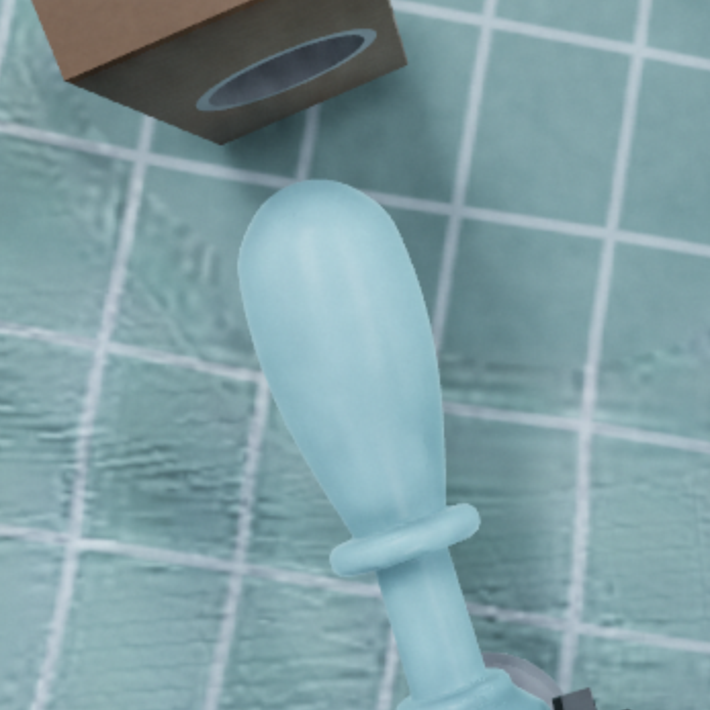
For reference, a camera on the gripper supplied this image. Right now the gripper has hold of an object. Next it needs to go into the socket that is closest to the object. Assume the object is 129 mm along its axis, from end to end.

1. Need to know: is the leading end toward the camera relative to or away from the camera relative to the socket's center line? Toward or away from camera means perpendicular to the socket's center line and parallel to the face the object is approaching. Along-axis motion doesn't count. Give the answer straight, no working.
Toward
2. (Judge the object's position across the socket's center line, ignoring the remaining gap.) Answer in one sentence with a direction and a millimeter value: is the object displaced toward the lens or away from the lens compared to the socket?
It is displaced 9.6 mm toward the lens.
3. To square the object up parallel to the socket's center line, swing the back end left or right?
Right
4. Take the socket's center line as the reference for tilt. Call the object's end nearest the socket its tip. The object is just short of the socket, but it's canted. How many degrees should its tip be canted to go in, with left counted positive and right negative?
+6°
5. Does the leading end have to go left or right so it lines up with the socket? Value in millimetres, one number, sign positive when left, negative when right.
-6.6
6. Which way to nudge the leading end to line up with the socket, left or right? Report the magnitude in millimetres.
6.6 mm right
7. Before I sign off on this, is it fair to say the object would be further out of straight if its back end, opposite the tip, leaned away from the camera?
No
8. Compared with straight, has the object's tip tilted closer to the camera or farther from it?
Farther from the camera.
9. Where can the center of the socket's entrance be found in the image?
(287, 71)
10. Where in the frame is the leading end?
(298, 184)
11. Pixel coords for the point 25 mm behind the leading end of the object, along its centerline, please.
(336, 311)
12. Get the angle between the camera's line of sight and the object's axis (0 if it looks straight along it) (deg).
75
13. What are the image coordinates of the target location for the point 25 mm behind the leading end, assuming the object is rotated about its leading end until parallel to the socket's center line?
(350, 308)
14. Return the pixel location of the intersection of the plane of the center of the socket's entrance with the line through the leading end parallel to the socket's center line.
(251, 74)
